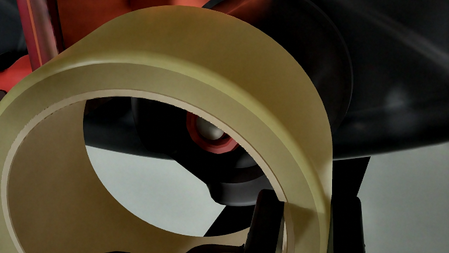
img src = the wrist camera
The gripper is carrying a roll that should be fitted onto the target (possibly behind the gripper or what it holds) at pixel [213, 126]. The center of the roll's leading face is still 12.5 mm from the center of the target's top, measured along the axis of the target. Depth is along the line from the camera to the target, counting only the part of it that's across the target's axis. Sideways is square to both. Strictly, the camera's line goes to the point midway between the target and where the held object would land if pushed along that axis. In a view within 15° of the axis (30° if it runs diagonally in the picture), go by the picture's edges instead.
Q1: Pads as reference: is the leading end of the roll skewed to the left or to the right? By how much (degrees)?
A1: 0°

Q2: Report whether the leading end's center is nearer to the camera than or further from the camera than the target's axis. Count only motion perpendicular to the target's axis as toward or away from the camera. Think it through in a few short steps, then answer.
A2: Leading end at [187, 145], target at [213, 126]
Gap along the axis ≈ 12.5 mm
Pushed straight on, it lands at [202, 131]
Its miss has a component of 11.0 px further from the camera
Scale that way ≈ 2.27 px/mm
Offset = 11.0 / 2.27 = 4.8 mm
Answer: further

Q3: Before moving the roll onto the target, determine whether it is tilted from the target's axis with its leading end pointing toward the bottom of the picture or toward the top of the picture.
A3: up

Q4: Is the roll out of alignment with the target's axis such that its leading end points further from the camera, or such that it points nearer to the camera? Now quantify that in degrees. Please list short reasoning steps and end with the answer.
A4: Leading end at [187, 145]
30 mm back along its center line: [162, 192]
If it were straight, that would be at [143, 187]
The difference has a component of 9.2 px nearer to the camera
At about 2.49 px/mm, that's 9.2 / 2.49 = 3.7 mm
Its back end leans asin(3.7 / 30) = 7° that way, so its leading end points further from the camera
Answer: further, 7°
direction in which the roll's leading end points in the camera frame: [0.19, -0.43, 0.88]
